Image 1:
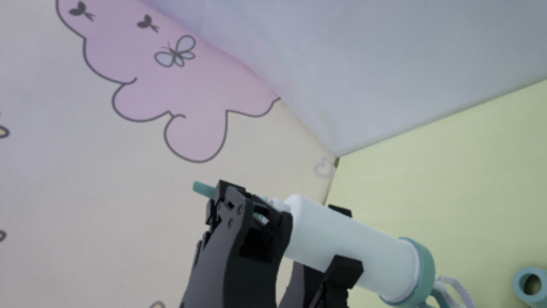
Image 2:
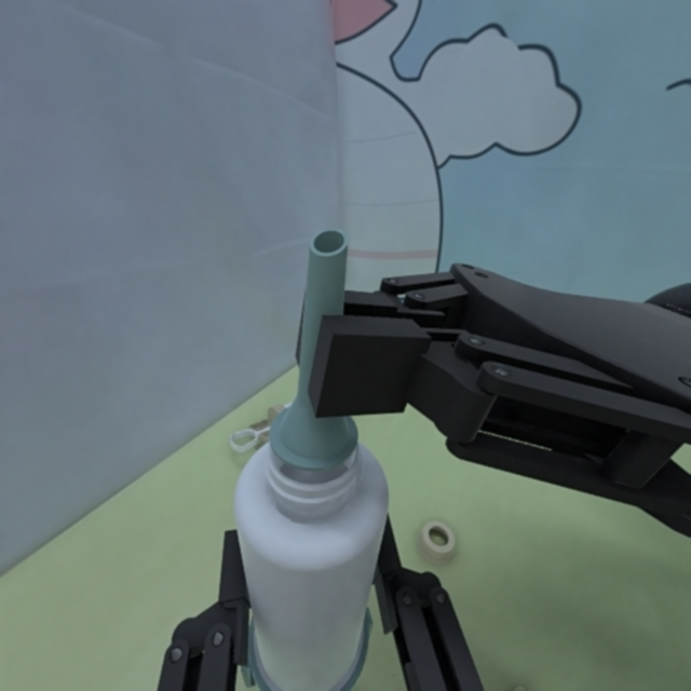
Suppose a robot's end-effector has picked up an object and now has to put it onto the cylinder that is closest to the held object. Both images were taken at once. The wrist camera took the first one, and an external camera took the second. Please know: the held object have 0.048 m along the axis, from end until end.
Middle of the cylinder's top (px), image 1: (266, 214)
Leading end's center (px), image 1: (260, 211)
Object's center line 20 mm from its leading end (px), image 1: (233, 201)
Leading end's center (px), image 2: (314, 434)
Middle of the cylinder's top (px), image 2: (314, 447)
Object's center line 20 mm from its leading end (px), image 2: (319, 367)
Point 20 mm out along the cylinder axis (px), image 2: (315, 384)
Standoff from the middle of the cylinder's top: 5 mm
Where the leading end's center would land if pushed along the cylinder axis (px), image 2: (314, 447)
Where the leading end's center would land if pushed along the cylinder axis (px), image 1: (266, 214)

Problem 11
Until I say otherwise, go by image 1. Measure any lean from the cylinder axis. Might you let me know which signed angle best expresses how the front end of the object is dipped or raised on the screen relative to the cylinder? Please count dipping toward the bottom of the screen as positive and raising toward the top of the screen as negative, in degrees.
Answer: -2°

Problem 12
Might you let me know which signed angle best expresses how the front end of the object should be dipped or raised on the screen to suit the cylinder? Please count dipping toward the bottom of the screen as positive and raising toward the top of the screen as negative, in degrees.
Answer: +2°

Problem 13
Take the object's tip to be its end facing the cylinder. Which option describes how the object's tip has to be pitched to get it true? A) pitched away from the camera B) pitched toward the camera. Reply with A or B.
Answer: B

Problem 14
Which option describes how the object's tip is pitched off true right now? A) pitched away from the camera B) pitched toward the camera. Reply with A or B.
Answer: A

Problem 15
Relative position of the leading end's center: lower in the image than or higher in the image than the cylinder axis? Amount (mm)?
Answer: 0 mm

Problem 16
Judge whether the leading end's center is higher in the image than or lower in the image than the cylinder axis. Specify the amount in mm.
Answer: 0 mm
